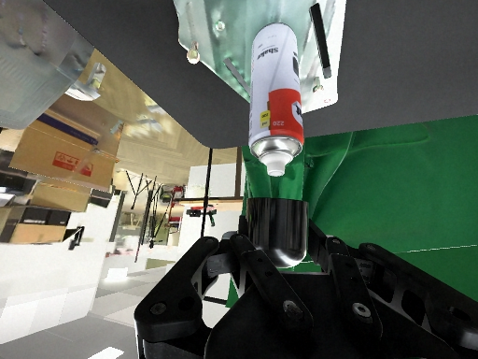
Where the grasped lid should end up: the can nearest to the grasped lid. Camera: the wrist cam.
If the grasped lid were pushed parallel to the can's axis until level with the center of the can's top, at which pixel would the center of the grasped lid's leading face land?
(276, 173)
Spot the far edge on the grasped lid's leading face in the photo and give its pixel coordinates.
(277, 203)
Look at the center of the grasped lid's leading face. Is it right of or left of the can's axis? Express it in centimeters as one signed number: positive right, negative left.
0.03
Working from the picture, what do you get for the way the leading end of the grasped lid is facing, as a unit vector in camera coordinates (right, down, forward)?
[0.08, -0.98, 0.19]
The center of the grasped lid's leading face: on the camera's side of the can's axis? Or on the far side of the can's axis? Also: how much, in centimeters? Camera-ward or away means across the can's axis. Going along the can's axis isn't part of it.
Can't tell exactly from this view: somewhere between 0.30 cm to the camera's side and 0.90 cm to the far side. A closer look or another angle would help.
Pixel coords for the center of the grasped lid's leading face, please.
(276, 201)
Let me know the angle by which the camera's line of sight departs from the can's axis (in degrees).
70
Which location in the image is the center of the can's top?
(275, 173)
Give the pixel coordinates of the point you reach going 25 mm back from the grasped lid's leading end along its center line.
(275, 230)
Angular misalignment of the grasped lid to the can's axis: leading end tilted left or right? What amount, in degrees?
3° right
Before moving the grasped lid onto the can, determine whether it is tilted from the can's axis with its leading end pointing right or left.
right
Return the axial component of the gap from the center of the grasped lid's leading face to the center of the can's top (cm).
2.57
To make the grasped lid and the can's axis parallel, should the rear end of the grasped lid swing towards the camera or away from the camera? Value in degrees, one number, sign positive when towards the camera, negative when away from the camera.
6
